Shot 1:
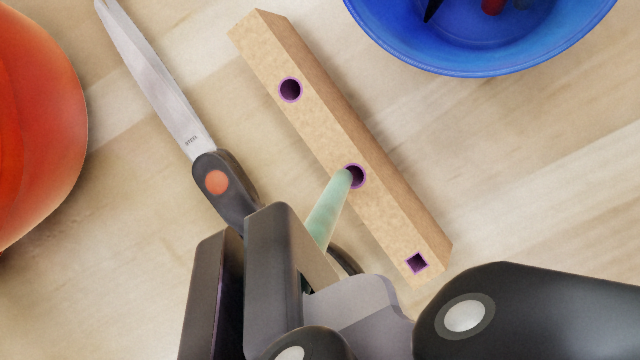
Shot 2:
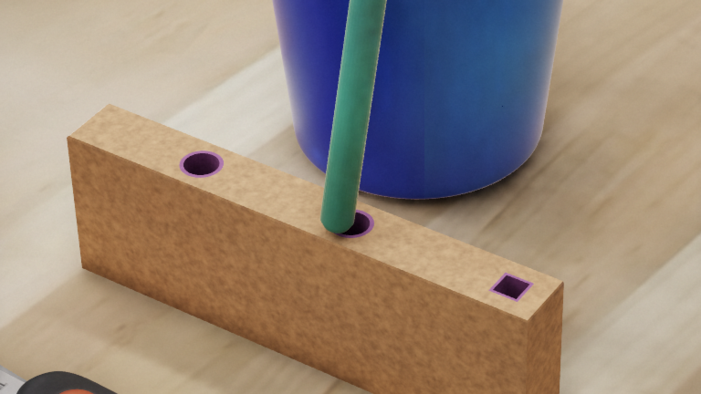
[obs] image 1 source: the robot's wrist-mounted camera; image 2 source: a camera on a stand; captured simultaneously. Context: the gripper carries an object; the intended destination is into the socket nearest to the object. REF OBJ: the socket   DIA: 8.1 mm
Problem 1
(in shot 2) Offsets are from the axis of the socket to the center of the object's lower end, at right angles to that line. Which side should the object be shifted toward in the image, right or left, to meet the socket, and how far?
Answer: Right, 3 mm

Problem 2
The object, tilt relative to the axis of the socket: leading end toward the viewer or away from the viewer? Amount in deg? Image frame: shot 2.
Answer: toward, 3°

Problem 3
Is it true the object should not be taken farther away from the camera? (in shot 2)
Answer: No

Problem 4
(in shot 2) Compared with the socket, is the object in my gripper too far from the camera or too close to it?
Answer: It's too close to the camera.
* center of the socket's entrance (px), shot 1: (353, 175)
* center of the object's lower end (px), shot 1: (343, 177)
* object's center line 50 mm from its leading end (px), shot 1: (330, 202)
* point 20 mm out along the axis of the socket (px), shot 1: (341, 184)
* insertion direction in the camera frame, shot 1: [0.25, -0.15, 0.96]
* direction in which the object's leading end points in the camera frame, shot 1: [0.11, -0.15, 0.98]
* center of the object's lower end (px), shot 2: (336, 225)
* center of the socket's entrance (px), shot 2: (351, 223)
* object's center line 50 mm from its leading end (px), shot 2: (363, 27)
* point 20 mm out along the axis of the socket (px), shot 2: (349, 149)
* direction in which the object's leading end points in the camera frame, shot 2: [-0.12, 0.81, 0.57]
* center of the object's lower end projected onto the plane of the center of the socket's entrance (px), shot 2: (336, 229)
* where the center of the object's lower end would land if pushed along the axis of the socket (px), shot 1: (343, 177)
